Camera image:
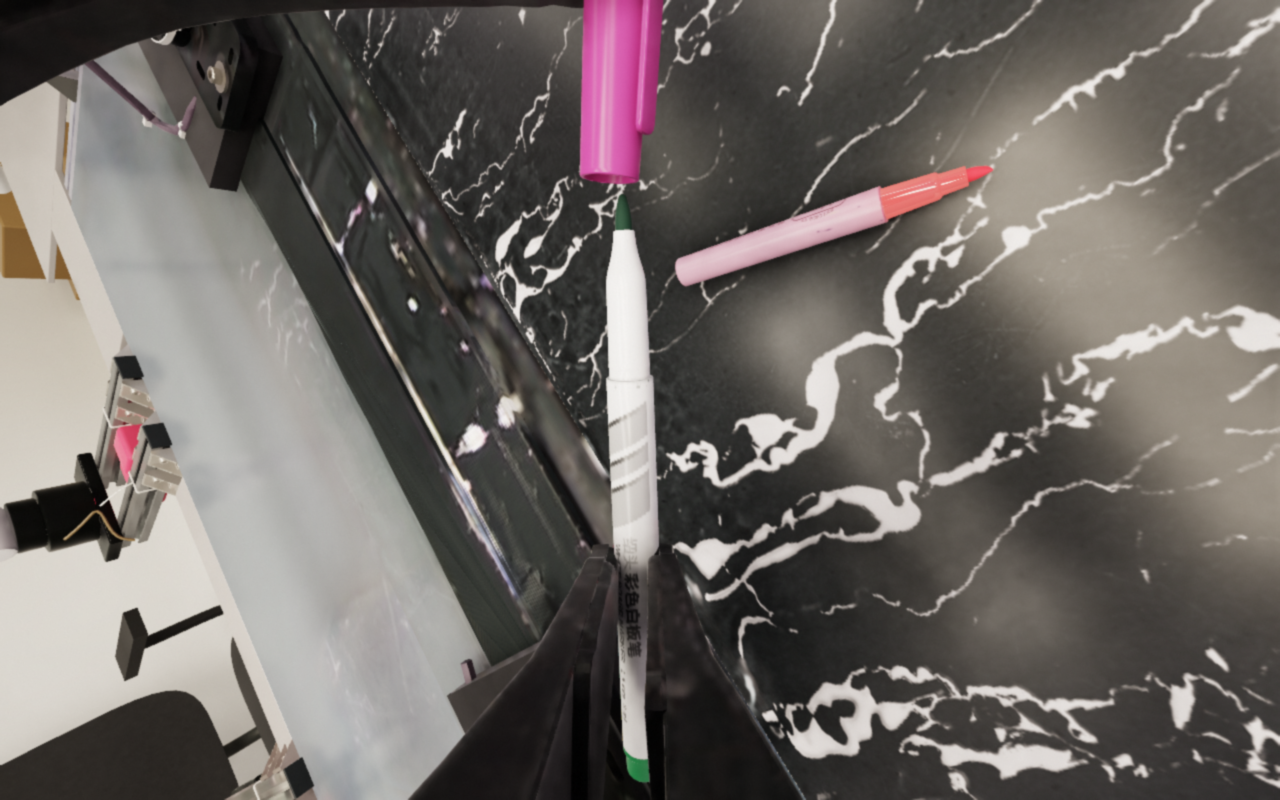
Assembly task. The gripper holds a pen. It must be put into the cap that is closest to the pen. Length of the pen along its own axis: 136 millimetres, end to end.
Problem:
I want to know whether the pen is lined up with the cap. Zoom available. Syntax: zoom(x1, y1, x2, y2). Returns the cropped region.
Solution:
zoom(530, 110, 760, 340)
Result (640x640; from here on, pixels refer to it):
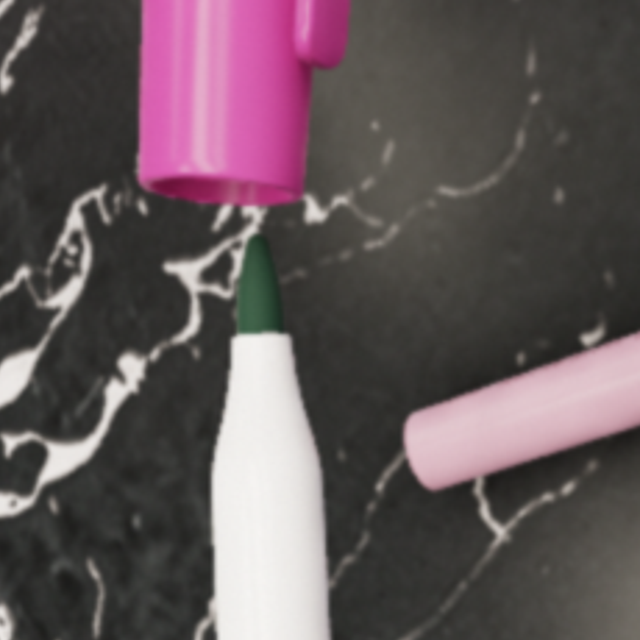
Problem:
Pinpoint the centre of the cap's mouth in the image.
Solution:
(221, 191)
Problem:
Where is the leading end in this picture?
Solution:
(257, 233)
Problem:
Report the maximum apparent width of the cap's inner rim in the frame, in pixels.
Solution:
141 px
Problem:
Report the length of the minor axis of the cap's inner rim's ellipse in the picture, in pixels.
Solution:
23 px
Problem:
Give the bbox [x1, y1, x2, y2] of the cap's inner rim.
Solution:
[150, 178, 291, 203]
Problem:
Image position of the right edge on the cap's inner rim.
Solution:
(292, 196)
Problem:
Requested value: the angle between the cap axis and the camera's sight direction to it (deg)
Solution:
81.2 degrees
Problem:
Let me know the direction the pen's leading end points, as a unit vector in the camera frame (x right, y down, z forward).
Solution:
[-0.03, -0.97, -0.22]
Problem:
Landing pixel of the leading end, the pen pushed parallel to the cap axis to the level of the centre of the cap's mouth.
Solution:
(258, 207)
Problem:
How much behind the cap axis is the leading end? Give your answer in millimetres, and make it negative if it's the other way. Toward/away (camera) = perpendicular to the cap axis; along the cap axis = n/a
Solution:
6
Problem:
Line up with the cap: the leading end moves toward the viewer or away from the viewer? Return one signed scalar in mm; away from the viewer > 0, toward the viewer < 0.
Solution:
-6
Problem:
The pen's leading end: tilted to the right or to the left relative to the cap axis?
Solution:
left
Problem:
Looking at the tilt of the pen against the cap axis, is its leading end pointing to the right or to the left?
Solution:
left
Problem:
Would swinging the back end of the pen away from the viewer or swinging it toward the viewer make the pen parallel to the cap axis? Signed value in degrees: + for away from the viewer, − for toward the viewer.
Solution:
1.4
